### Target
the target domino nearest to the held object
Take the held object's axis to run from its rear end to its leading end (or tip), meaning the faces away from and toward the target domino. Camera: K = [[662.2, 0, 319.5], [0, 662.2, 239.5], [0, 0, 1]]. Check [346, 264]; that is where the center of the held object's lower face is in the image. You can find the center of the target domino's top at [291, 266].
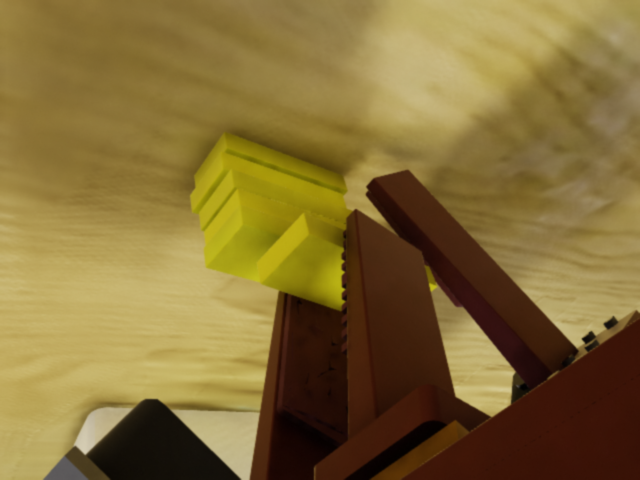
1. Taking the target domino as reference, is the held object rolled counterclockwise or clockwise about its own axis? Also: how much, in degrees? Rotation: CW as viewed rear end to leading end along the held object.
3° clockwise
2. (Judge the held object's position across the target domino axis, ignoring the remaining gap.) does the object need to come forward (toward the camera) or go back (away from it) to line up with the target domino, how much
back, 10.6 mm
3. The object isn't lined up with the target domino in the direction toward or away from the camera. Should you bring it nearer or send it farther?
Farther
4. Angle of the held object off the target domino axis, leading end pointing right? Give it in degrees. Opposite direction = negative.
-1
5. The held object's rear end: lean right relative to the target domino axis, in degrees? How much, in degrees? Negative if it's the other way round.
1
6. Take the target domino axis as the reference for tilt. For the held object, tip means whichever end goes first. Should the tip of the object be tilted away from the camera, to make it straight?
No
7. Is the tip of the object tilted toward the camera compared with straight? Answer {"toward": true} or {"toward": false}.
{"toward": false}
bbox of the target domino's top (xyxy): [204, 223, 371, 302]
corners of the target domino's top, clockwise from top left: [243, 223], [371, 265], [330, 302], [204, 268]
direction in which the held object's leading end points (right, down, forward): [-0.20, -0.72, 0.67]
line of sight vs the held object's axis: 51°
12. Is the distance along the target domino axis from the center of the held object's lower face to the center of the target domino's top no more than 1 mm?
no
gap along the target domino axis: 11.6 mm
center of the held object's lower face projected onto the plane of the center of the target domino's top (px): [337, 231]
